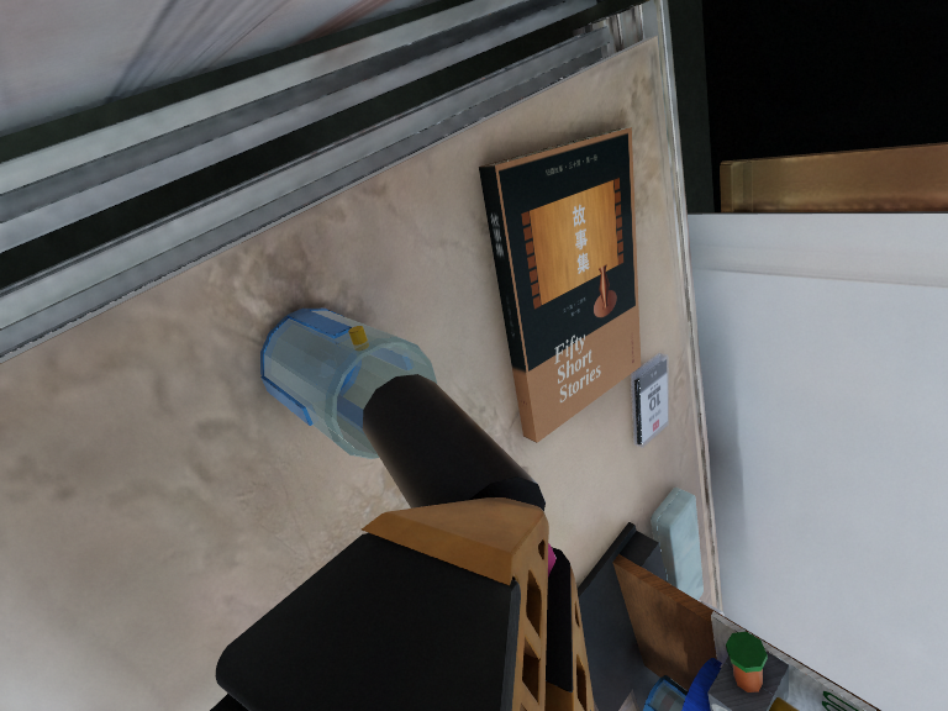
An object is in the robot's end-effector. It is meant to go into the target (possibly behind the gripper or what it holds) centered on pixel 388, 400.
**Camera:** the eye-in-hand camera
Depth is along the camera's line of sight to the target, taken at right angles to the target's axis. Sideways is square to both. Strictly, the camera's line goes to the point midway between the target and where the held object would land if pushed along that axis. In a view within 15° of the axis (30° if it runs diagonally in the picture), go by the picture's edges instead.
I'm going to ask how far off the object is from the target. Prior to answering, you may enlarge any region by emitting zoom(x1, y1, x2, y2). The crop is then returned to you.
zoom(290, 220, 640, 570)
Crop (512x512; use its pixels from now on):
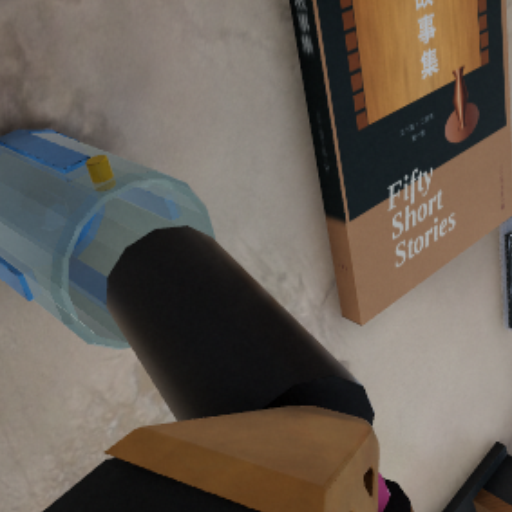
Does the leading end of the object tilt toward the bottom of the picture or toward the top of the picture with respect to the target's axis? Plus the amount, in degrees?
12 degrees up
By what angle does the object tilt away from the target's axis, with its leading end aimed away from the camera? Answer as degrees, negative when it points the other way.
4
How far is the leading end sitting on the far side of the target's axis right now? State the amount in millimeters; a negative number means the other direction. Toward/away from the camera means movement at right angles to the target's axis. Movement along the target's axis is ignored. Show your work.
Leading end at (166, 282), target at (143, 264)
Gap along the axis ≈ 17.3 mm
Pushed straight in, it lands at (133, 263)
Its miss has a component of 9.9 px nearer to the camera
Scale that way ≈ 2.93 px/mm
Offset = 9.9 / 2.93 = 3.4 mm
Answer: -3.4
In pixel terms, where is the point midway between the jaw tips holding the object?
(356, 446)
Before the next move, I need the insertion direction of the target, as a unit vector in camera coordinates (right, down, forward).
[-0.64, -0.22, 0.73]
